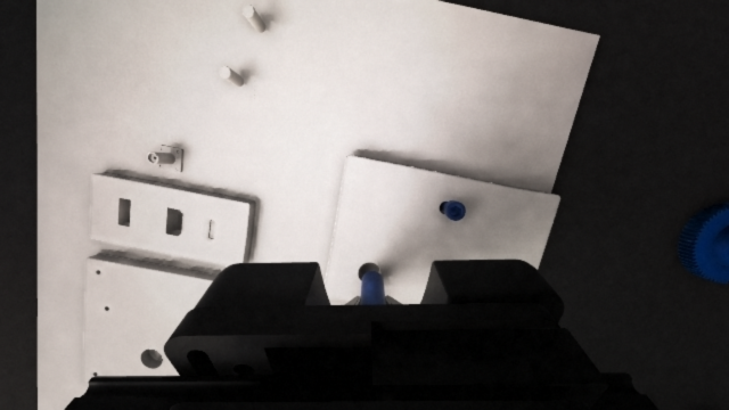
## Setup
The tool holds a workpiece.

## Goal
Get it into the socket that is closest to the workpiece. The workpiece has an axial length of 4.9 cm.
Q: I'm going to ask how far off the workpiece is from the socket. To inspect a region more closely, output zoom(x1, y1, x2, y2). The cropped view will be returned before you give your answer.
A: zoom(310, 230, 430, 350)
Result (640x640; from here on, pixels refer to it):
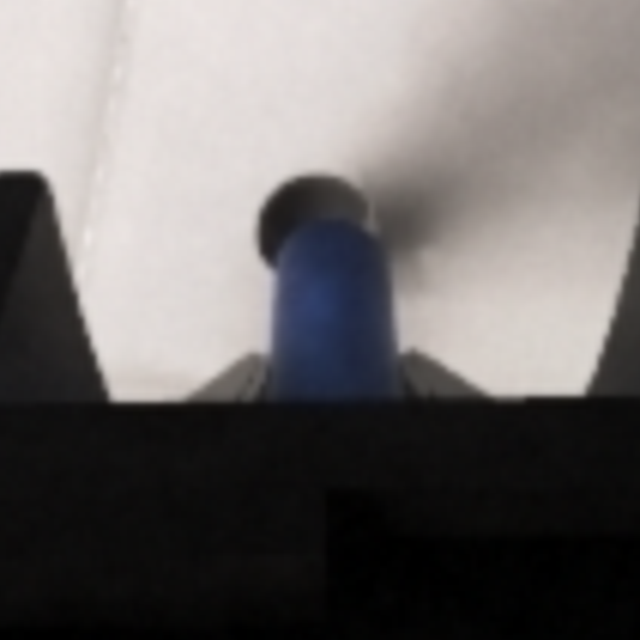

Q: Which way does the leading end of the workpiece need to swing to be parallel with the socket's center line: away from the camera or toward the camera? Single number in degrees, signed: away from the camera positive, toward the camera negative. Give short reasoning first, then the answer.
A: If it were straight, the workpiece would be seen about 25° from end-on
It's seen about 26° from end-on
Its rear end leans 26 - 25 = 1° away from the camera, so its leading end points toward the camera
So: 1

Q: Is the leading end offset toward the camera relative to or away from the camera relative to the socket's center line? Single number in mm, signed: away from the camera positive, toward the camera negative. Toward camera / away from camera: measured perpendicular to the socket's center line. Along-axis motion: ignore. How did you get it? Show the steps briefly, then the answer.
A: Leading end at [332, 271], socket at [316, 233]
Gap along the axis ≈ 3.4 mm
Pushed straight in, it lands at [332, 260]
Its miss has a component of 28.0 px away from the camera
Scale that way ≈ 6.88 px/mm
Offset = 28.0 / 6.88 = 4.1 mm
So: 4.1

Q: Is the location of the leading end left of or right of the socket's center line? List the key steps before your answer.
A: Leading end at [332, 271], socket at [316, 233]
Gap along the axis ≈ 3.4 mm
Pushed straight in, it lands at [332, 260]
Its miss has a component of 15.0 px right
Scale that way ≈ 7.2 px/mm
Offset = 15.0 / 7.2 = 2.1 mm
So: Right

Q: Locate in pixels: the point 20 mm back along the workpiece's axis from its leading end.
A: [334, 348]
